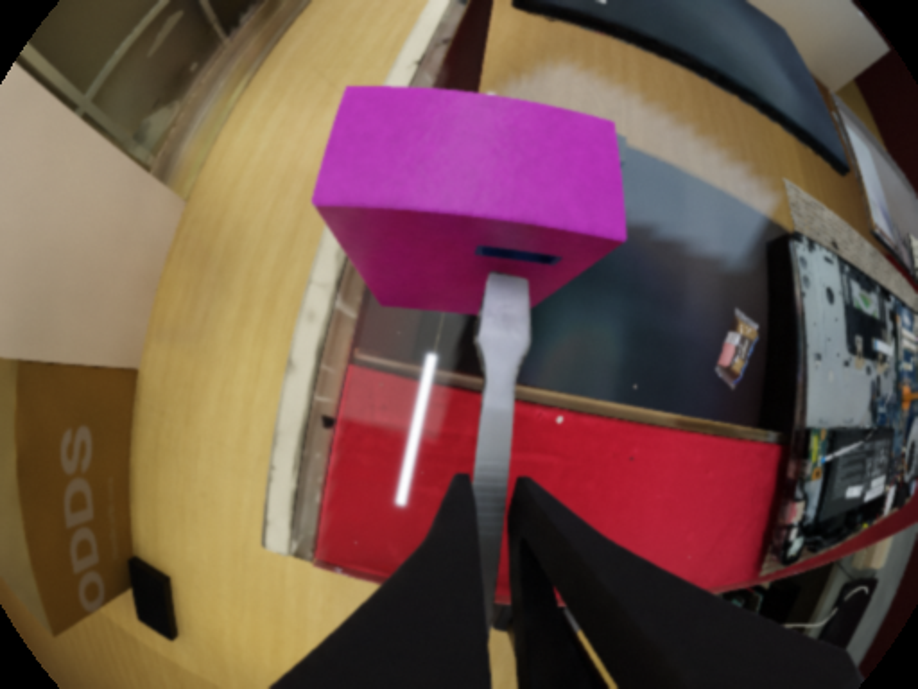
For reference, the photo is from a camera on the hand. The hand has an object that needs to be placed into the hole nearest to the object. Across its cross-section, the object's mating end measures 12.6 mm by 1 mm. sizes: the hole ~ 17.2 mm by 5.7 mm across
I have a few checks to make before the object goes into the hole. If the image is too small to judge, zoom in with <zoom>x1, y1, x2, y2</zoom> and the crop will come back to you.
<zoom>400, 230, 690, 520</zoom>
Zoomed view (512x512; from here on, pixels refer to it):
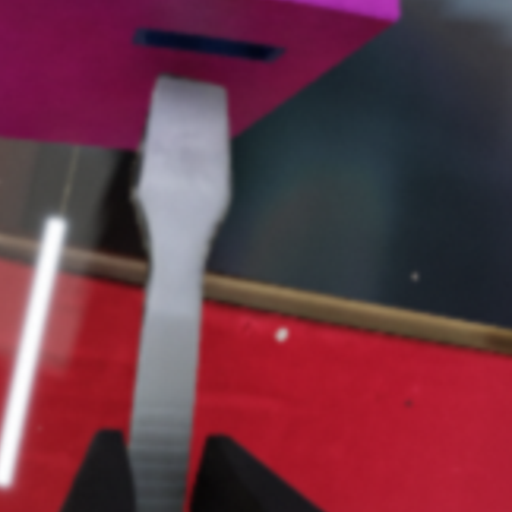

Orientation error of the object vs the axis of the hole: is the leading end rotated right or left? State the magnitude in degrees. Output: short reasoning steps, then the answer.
Leading end at (191, 75)
50 mm back along its center line: (162, 434)
If it were straight, that would be at (161, 433)
The difference has a component of 0.8 px right
At about 7.3 px/mm, that's 0.8 / 7.3 = 0.1 mm
Its back end leans asin(0.1 / 50) = 0° that way
Final answer: 0 degrees

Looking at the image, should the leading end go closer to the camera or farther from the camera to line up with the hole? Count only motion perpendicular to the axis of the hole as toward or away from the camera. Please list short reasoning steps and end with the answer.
Leading end at (191, 75), hole at (208, 45)
Gap along the axis ≈ 2.3 mm
Pushed straight in, it lands at (192, 60)
Its miss has a component of 15.7 px farther from the camera
Scale that way ≈ 2.42 px/mm
Offset = 15.7 / 2.42 = 6.5 mm
Final answer: Closer

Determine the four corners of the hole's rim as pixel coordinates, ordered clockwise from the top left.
(147, 29), (277, 47), (264, 60), (141, 44)

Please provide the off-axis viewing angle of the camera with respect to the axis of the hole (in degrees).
70 degrees

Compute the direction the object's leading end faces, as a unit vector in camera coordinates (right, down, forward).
[0.09, -0.99, 0.11]

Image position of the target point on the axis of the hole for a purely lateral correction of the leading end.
(208, 61)

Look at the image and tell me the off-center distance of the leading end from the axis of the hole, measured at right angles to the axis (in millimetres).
6.9 mm
